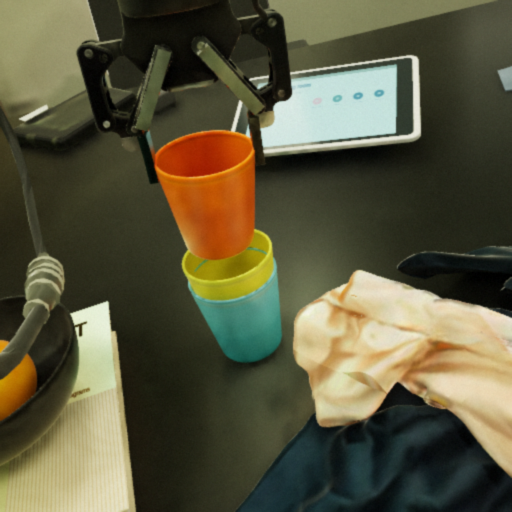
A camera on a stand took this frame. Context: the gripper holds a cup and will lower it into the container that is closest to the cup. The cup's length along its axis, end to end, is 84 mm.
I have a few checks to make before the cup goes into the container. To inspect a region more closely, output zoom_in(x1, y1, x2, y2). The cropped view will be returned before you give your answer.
zoom_in(150, 110, 340, 300)
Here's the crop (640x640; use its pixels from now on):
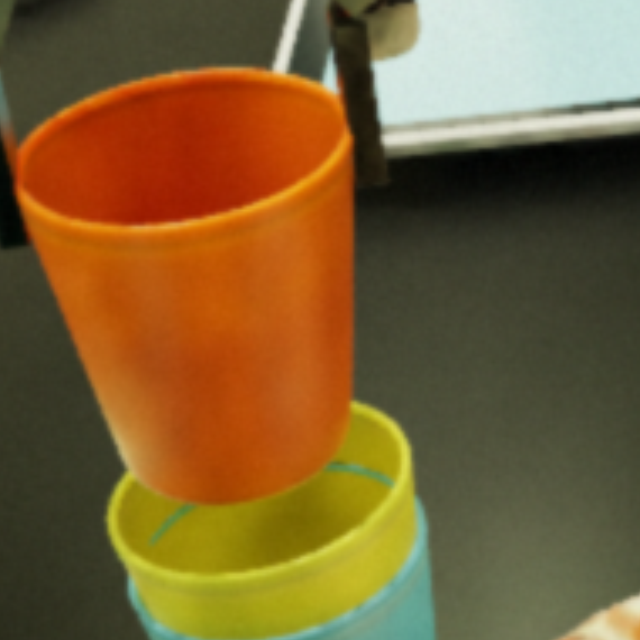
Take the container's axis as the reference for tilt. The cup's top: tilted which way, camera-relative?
Toward the camera.
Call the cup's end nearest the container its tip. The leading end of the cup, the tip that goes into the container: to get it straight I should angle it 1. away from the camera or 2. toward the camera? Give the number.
2
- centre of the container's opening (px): [257, 482]
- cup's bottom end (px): [239, 447]
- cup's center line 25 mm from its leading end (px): [223, 363]
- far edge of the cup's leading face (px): [223, 392]
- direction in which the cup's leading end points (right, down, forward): [0.12, 0.80, 0.59]
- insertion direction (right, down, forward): [0.21, 0.80, 0.56]
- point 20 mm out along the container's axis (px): [237, 416]
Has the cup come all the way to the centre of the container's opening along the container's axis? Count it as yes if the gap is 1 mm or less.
no
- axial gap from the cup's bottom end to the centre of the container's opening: 9.4 mm
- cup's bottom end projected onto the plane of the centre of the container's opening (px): [248, 478]
